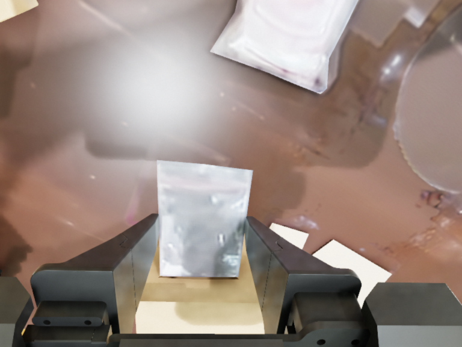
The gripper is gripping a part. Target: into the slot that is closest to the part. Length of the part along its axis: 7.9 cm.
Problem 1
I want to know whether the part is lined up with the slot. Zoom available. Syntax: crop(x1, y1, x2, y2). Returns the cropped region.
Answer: crop(100, 120, 310, 330)
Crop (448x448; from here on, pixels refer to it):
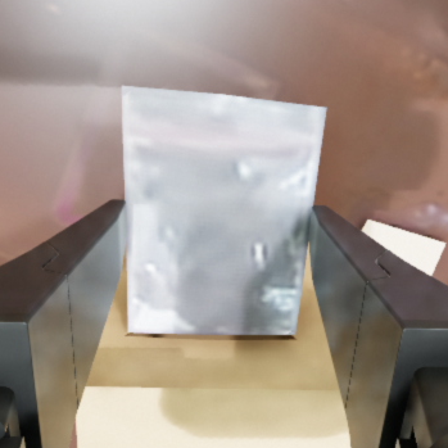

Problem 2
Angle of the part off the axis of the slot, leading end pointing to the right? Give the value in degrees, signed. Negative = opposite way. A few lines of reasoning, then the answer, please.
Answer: Leading end at (212, 333)
50 mm back along its center line: (216, 189)
If it were straight, that would be at (220, 189)
The difference has a component of 3.8 px to the left
At about 3.93 px/mm, that's 3.8 / 3.93 = 1.0 mm
Its tail end leans asin(1.0 / 50) = 1° that way, so its leading end points to the right
Final answer: +1

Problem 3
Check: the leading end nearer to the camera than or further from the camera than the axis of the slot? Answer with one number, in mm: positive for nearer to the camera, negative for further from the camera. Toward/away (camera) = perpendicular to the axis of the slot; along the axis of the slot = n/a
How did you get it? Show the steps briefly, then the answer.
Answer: Leading end at (212, 333), slot at (211, 335)
Gap along the axis ≈ 3.6 mm
Pushed straight in, it lands at (212, 343)
Its miss has a component of 7.8 px nearer to the camera
Scale that way ≈ 2.55 px/mm
Offset = 7.8 / 2.55 = 3.1 mm
Final answer: +3.1
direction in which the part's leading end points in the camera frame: [-0.06, 0.87, 0.49]
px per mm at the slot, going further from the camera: 2.5
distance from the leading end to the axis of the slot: 3.1 mm
